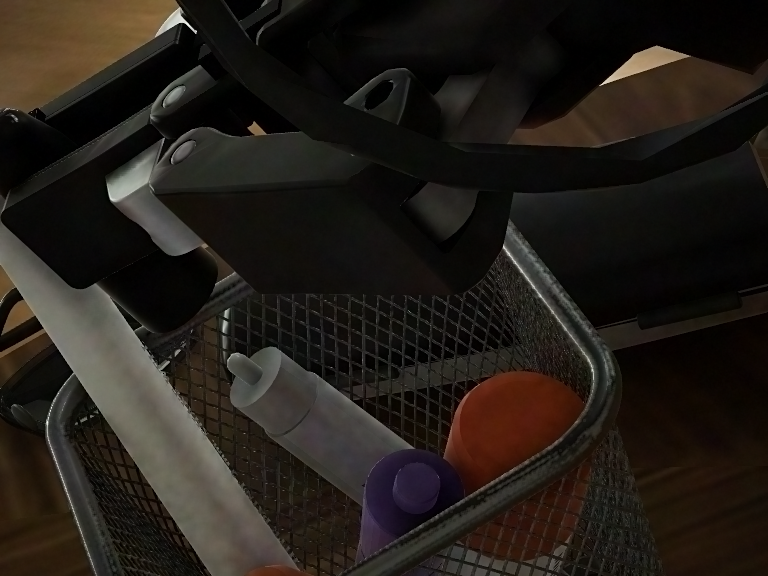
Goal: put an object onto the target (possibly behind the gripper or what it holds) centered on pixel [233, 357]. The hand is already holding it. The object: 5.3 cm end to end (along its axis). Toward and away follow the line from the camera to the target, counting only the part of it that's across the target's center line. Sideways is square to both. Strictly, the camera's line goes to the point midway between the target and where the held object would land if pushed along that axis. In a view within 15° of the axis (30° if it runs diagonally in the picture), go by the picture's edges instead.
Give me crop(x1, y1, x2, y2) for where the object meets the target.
crop(80, 180, 360, 460)
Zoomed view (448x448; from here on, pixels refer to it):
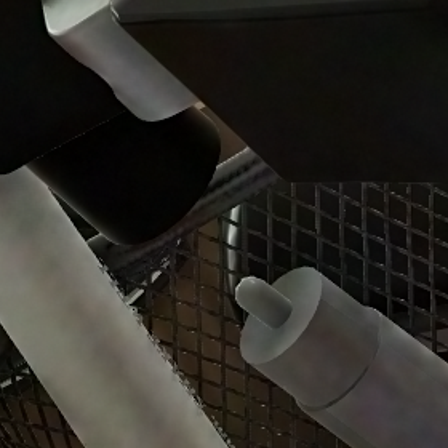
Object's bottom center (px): (161,180)
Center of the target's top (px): (245,283)
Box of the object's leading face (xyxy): [101, 116, 222, 246]
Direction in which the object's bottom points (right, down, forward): [0.60, 0.56, 0.58]
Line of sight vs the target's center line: 53°
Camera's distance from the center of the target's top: 47.5 cm
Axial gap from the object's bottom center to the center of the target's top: 23.5 mm
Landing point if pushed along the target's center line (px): (246,315)
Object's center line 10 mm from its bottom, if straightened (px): (123,121)

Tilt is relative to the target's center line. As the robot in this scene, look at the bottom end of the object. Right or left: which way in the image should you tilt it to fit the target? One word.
left

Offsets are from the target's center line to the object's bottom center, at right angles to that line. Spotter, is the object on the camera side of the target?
Yes
